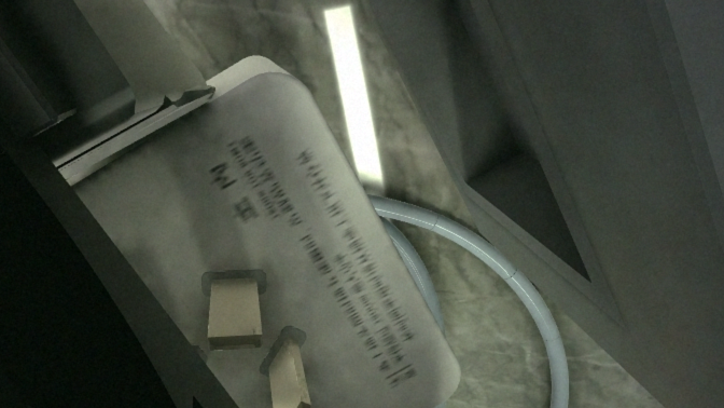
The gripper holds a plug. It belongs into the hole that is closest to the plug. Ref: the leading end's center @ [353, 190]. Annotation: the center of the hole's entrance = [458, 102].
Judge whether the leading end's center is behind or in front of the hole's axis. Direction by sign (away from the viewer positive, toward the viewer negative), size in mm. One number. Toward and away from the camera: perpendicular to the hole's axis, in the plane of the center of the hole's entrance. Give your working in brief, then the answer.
Leading end at [353, 190], hole at [458, 102]
Gap along the axis ≈ 26.8 mm
Pushed straight in, it lands at [476, 116]
Its miss has a component of 9.3 px toward the viewer
Scale that way ≈ 1.27 px/mm
Offset = 9.3 / 1.27 = 7.3 mm
Answer: -7.3
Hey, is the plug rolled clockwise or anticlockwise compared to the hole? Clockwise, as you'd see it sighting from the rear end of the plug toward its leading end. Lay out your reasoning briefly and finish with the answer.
Across its leading end, its midline runs from [280, 58] to [415, 300]
Matched to the hole, that would run from [280, 59] to [413, 298]
So it's rolled about 2° anticlockwise
Answer: Anticlockwise
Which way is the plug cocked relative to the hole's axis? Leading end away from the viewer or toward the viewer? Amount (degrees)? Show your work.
If it were straight, the plug would be seen about 90° from end-on
It's seen about 87° from end-on
Its rear end leans 90 - 87 = 3° toward the viewer, so its leading end points away from the viewer
Answer: Away, 3°
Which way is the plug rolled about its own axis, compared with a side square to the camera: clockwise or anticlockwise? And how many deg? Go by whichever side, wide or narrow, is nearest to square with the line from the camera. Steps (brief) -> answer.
Across its leading end, its midline runs from [280, 58] to [415, 300]
Square to the camera, that would run from [280, 63] to [425, 314]
So it's rolled about 19° clockwise
Answer: Clockwise, 19°
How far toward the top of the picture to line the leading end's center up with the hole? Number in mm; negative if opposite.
4.0
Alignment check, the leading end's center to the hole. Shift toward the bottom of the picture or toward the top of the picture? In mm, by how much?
Up, 4.0 mm
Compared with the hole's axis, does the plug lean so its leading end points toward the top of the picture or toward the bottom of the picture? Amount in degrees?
Down, 1°
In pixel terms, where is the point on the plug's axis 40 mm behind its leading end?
[175, 294]
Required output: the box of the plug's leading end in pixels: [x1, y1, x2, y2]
[269, 53, 469, 378]
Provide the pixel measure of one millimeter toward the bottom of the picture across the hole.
5.0
